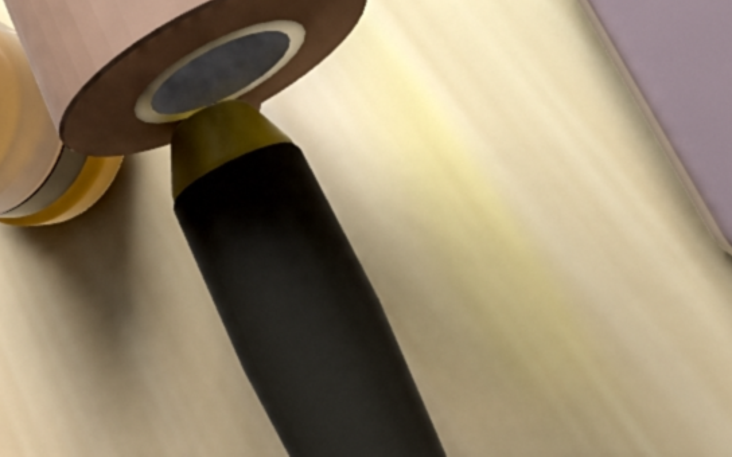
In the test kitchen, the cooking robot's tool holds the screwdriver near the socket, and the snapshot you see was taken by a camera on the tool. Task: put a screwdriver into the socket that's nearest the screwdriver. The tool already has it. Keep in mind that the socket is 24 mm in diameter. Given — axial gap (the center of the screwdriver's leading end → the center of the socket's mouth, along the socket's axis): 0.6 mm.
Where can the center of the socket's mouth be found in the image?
[221, 74]
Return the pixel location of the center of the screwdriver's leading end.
[205, 112]
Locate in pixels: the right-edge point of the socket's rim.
[290, 39]
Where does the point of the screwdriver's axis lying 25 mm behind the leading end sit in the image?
[270, 248]
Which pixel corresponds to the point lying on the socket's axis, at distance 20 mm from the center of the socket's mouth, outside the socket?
[280, 188]
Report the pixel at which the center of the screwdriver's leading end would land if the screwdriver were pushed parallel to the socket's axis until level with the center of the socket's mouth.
[203, 109]
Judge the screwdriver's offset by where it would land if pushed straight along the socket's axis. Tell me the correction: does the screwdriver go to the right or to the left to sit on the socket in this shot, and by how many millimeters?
To the right, 5 millimeters
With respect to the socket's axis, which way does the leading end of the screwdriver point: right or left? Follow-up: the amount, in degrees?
1° right
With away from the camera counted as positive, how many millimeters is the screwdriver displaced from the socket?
12 mm
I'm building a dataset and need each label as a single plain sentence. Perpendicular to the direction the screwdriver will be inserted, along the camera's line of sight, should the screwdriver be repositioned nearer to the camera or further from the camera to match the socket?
It should be repositioned nearer to the camera.
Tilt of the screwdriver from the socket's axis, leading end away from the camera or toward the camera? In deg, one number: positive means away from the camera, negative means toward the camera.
0
